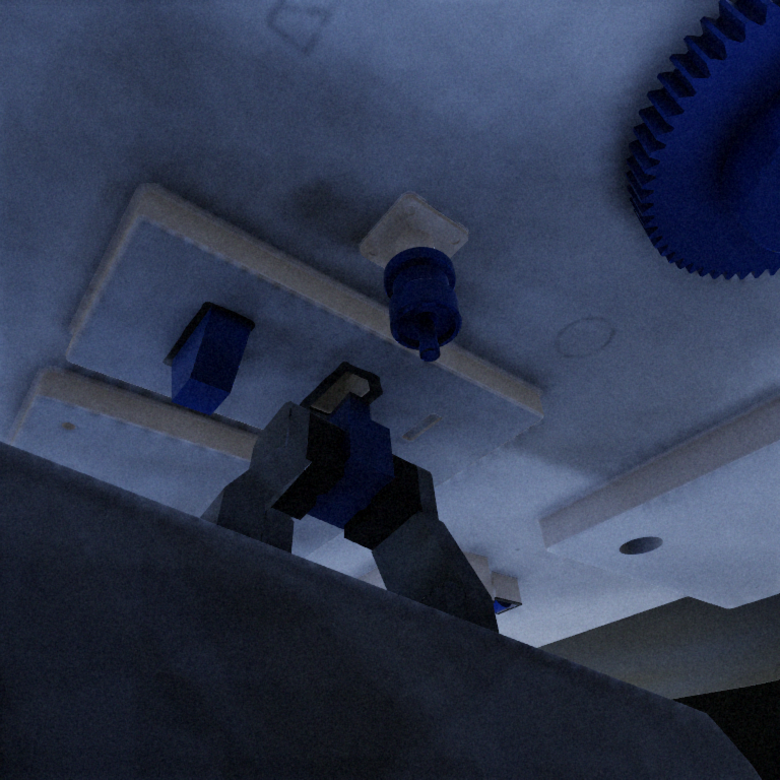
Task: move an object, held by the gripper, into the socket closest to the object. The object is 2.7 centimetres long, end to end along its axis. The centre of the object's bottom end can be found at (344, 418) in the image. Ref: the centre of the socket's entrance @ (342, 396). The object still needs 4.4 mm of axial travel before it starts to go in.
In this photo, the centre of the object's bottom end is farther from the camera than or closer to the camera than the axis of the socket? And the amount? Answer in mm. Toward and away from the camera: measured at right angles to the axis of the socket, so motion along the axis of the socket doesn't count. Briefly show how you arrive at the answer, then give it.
Leading end at (344, 418), socket at (342, 396)
Gap along the axis ≈ 4.4 mm
Pushed straight in, it lands at (344, 404)
Its miss has a component of 8.1 px farther from the camera
Scale that way ≈ 2.3 px/mm
Offset = 8.1 / 2.3 = 3.5 mm
=> Farther, 3.5 mm
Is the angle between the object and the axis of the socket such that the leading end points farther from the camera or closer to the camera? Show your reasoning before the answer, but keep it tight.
If it were straight, the object would be seen about 54° from end-on
It's seen about 41° from end-on
Its rear end leans 54 - 41 = 13° closer to the camera, so its leading end points farther from the camera
=> Farther
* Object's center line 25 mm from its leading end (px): (345, 489)
